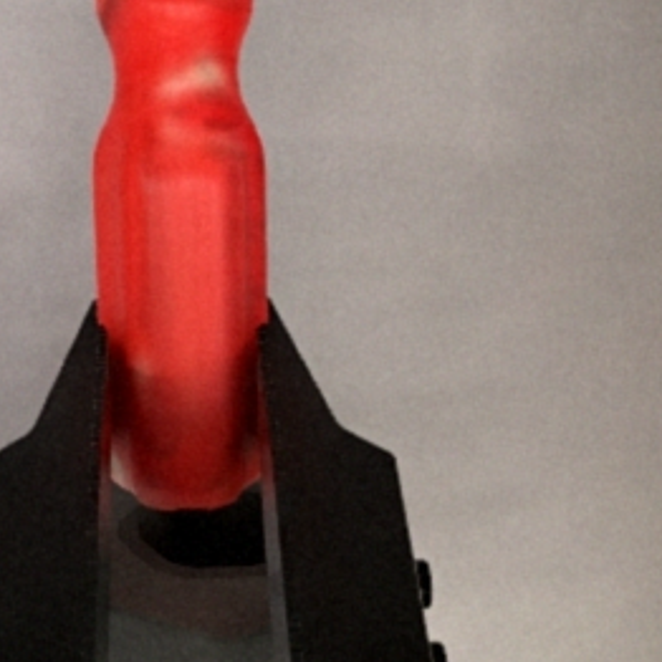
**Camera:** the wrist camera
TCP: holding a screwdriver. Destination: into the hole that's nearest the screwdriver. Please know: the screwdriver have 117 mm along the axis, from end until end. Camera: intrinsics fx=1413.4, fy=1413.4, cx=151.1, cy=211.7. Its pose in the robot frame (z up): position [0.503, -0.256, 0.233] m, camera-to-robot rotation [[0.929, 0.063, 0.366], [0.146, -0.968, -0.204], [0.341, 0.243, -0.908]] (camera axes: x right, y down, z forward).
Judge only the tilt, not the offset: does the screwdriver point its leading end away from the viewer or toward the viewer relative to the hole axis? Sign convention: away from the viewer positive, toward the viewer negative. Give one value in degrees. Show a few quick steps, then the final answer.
Leading end at (187, 489)
50 mm back along its center line: (177, 107)
If it were straight, that would be at (176, 107)
The difference has a component of 0.1 px away from the viewer
At about 1.68 px/mm, that's 0.1 / 1.68 = 0.1 mm
Its tail end leans asin(0.1 / 50) = 0° that way
Answer: 0
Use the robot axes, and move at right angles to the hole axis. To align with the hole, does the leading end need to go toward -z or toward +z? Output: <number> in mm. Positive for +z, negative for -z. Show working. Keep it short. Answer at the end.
Move to the right ≈ 4.1 mm, along [0.91, 0.18, 0.36]
Move away from the viewer ≈ 5.7 mm, along [0.36, 0.07, -0.93]
z: 4.1 × 0.36 + 5.7 × -0.93 = -3.8 mm
Answer: -3.8
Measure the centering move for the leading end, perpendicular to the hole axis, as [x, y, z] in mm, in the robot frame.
[5.8, 1.1, -3.8]
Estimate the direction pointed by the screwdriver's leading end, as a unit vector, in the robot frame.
[0.19, -0.98, 0.00]
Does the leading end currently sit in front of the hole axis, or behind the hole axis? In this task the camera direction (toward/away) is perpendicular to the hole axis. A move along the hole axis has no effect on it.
In front
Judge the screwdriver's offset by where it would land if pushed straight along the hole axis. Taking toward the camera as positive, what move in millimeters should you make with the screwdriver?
-5.7 mm
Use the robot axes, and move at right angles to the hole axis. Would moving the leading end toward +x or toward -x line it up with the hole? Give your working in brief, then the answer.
Move to the right ≈ 4.1 mm, along [0.91, 0.18, 0.36]
Move away from the viewer ≈ 5.7 mm, along [0.36, 0.07, -0.93]
x: 4.1 × 0.91 + 5.7 × 0.36 = 5.8 mm
Answer: +x
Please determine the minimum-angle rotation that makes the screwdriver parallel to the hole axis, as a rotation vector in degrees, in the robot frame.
[0, 0, 0]
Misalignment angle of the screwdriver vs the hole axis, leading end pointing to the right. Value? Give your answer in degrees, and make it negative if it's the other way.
0
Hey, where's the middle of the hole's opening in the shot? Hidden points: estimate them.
(219, 527)
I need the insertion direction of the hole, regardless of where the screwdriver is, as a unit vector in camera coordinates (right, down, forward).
[0.03, 0.96, 0.27]
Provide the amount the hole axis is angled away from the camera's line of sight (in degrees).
62°
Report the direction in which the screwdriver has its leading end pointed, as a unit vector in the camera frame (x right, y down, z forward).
[0.03, 0.96, 0.27]
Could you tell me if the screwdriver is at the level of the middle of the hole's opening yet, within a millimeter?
No
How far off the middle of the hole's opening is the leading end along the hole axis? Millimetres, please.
8.5 mm
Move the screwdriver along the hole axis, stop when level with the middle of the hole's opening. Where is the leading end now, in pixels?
(189, 548)
